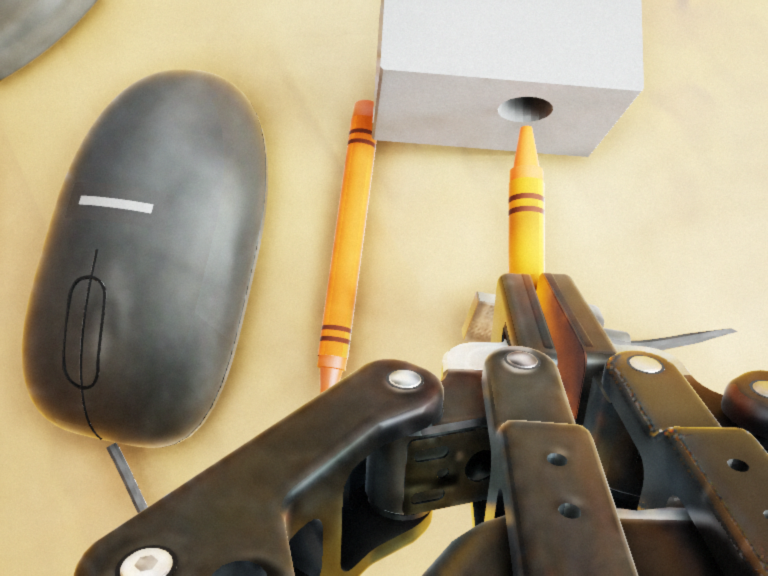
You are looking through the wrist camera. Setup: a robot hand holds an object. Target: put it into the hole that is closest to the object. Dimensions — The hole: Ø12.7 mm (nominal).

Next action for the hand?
It's lined up and straight, so guide it straight in.
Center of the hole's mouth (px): (525, 109)
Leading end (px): (526, 126)
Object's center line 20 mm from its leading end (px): (526, 208)
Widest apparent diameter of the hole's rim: 55 px
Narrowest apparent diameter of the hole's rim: 25 px
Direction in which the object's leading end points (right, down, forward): [0.04, -0.97, 0.23]
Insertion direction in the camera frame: [0.05, -0.97, 0.24]
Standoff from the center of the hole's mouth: 5.1 mm
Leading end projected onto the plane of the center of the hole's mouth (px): (526, 106)
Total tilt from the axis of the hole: 1°
